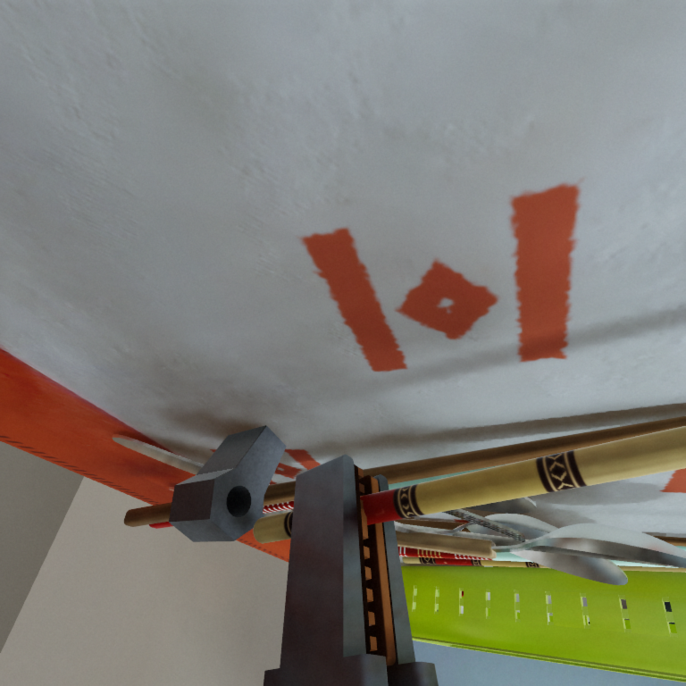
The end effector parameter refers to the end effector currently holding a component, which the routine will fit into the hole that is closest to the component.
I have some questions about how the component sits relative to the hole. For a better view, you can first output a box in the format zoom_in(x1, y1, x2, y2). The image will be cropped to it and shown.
zoom_in(180, 430, 340, 590)
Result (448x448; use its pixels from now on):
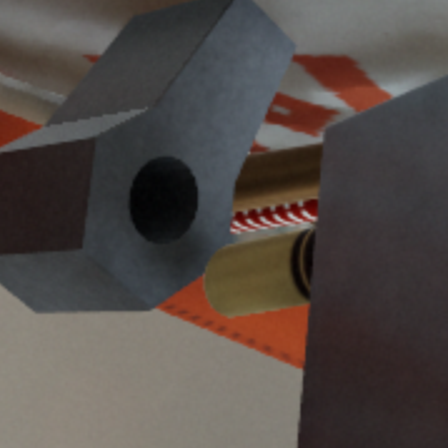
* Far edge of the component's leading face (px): (250, 279)

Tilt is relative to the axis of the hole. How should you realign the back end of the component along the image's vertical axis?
Tilt it down
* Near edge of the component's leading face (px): (198, 284)
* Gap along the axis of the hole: 4.5 mm

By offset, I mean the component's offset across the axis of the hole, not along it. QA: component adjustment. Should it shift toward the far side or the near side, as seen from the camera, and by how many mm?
Near side, 4.1 mm

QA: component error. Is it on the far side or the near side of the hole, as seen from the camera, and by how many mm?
Far side, 4.1 mm
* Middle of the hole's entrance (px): (164, 199)
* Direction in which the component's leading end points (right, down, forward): [-0.78, 0.36, 0.52]
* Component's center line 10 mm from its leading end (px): (296, 268)

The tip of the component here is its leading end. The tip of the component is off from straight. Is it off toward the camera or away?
toward

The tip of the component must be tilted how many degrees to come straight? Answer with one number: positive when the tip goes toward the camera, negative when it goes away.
-3°
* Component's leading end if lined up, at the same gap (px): (192, 196)
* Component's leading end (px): (224, 282)

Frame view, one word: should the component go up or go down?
up
